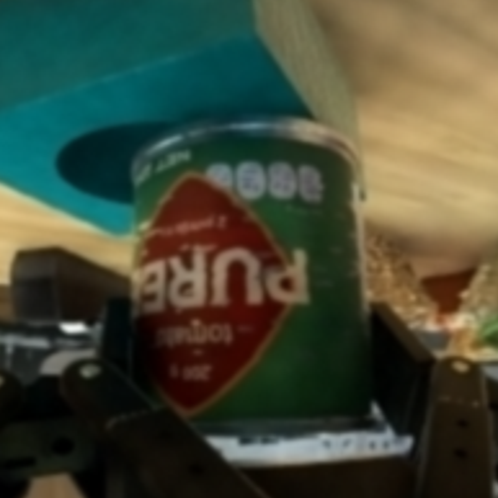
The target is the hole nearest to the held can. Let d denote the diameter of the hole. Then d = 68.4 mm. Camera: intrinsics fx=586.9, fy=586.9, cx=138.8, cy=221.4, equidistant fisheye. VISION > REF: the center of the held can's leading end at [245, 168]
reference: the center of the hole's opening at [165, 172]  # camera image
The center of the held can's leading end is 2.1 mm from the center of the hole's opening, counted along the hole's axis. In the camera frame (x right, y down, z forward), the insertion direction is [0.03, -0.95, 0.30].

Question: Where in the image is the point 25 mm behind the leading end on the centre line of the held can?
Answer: [248, 249]

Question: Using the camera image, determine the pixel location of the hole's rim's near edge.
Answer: [156, 121]

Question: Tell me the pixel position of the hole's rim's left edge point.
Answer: [58, 173]

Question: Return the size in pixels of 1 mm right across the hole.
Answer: 3.2

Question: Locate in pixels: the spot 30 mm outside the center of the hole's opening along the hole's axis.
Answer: [163, 266]

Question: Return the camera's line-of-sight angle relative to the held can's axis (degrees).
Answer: 66

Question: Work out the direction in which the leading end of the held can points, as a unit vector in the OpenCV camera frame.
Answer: [0.03, -0.95, 0.32]

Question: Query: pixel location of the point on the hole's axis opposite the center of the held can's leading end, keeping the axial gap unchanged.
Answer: [165, 178]

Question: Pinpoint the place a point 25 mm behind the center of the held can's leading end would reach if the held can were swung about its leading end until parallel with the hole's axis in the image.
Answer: [247, 250]

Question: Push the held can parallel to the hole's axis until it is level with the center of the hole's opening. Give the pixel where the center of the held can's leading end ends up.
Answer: [244, 162]

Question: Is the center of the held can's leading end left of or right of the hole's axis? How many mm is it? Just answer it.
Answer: 24.2 mm right

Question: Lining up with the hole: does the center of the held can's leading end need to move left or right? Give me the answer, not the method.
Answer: Left

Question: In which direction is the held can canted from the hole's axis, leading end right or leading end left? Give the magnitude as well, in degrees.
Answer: 1° left

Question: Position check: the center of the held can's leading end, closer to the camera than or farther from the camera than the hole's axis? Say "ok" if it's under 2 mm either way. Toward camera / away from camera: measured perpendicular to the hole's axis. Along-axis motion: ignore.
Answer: Closer

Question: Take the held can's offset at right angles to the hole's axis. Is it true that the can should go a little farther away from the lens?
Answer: Yes

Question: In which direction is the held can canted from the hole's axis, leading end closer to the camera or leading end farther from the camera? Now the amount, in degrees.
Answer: 1° farther
